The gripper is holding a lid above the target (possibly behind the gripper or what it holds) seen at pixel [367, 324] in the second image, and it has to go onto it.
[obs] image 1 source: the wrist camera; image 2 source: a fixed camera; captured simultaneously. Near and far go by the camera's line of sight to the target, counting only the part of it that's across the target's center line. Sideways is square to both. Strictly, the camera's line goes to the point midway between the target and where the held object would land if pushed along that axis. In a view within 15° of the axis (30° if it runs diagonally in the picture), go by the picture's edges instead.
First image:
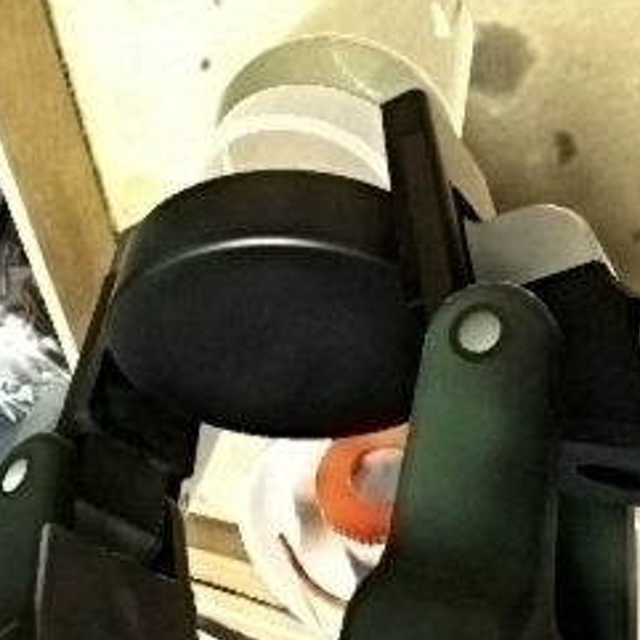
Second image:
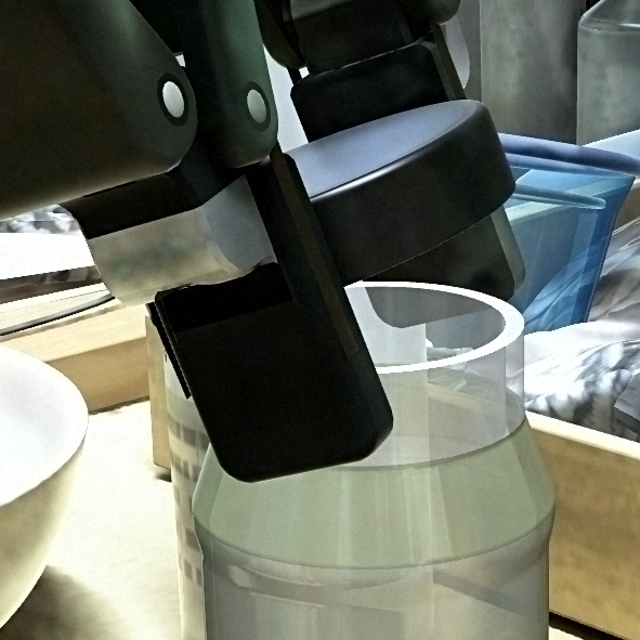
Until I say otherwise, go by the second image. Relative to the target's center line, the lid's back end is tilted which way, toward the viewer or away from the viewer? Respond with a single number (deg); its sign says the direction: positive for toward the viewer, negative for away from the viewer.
-5

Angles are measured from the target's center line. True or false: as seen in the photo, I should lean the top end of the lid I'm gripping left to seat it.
False

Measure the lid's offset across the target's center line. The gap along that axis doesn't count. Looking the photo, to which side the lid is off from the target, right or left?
Left

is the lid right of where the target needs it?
no

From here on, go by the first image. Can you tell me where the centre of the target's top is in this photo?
[294, 230]

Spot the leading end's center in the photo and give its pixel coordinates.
[292, 289]

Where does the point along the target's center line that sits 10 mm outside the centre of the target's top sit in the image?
[274, 268]

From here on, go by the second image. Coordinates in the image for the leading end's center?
[332, 253]

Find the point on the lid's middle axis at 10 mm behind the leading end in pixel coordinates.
[305, 181]

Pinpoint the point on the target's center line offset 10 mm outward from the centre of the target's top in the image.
[365, 250]

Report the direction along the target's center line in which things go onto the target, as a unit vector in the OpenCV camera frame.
[0.05, 0.94, 0.33]

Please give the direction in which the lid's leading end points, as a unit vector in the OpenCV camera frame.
[0.36, 0.91, 0.22]

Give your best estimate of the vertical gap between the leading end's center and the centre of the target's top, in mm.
9 mm

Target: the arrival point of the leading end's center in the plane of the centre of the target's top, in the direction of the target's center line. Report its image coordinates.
[334, 322]

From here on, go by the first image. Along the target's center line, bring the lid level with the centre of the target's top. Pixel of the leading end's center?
[309, 252]

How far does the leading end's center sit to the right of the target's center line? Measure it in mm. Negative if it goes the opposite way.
4

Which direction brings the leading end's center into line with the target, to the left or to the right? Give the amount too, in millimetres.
Left, 4 mm

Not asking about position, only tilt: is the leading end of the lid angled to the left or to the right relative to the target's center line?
Left

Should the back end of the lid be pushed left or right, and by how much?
Left, 17°
